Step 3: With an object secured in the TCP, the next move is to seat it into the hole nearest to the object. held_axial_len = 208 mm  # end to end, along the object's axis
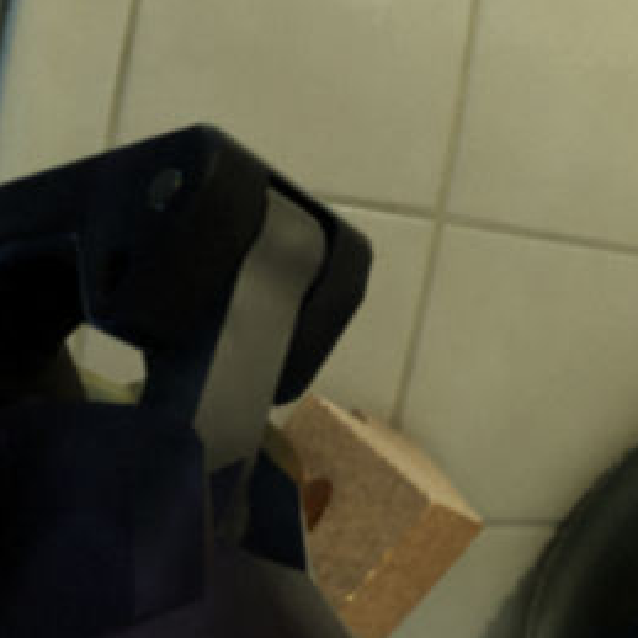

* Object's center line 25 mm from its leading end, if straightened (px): (241, 474)
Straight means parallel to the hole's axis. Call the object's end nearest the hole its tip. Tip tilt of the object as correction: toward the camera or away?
As correction, the tip should be tilted 20° away from the camera.
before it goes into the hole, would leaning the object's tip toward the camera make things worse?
yes
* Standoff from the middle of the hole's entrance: 5.5 mm
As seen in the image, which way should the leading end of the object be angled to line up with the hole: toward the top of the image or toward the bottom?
top
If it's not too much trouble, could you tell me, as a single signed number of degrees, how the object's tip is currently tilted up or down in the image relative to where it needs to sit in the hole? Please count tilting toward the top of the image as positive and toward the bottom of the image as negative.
-3°
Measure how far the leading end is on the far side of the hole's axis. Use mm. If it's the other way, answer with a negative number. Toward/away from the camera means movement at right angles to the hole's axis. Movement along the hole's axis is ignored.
-3.5
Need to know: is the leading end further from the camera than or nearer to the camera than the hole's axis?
Nearer
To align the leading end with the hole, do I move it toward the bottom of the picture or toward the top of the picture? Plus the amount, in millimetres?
7.8 mm down
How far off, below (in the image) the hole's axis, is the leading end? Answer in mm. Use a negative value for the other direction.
-7.8
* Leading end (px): (297, 497)
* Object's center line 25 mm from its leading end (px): (222, 461)
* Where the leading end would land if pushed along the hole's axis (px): (308, 501)
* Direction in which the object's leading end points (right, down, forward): [0.78, 0.54, 0.32]
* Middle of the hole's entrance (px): (287, 524)
